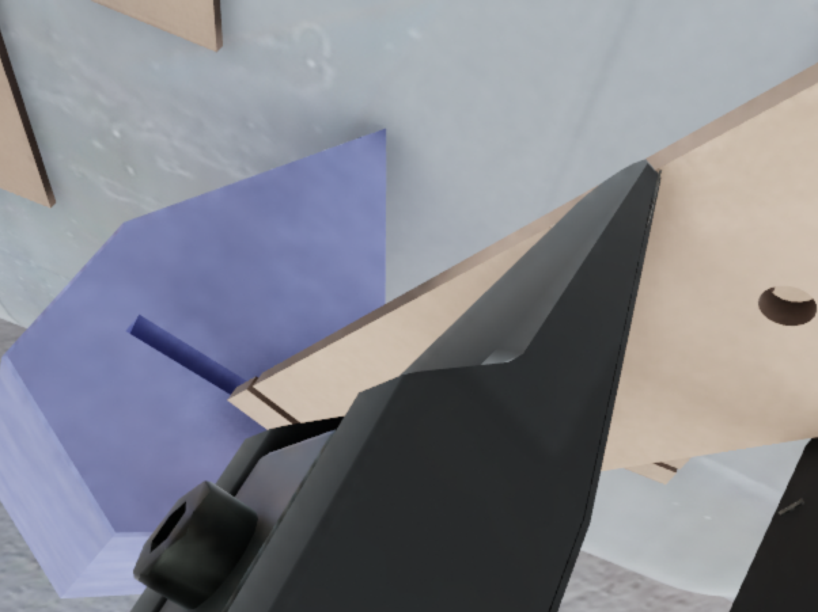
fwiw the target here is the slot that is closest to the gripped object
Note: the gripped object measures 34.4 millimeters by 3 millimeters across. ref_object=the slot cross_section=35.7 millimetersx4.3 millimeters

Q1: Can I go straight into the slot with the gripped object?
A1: No. Swing the gripped object's rear end 4° left and 9° up in the image, pivoting on its leading end. Roll it 3° counterclockwise, as seen from its rear end. Move the gripped object 16.5 mm left and 13.2 mm up in the image. Then push it straight in.
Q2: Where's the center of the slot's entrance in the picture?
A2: (220, 376)
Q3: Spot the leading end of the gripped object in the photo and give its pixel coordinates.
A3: (307, 449)
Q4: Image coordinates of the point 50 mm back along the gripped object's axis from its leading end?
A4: (460, 401)
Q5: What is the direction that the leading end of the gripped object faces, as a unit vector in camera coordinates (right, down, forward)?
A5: [-0.61, 0.19, 0.77]
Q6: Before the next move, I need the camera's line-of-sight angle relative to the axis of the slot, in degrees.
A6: 27°
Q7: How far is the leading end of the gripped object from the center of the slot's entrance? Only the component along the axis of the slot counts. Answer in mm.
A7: 6.0 mm
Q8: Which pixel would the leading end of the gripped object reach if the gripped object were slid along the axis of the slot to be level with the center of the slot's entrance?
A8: (296, 459)
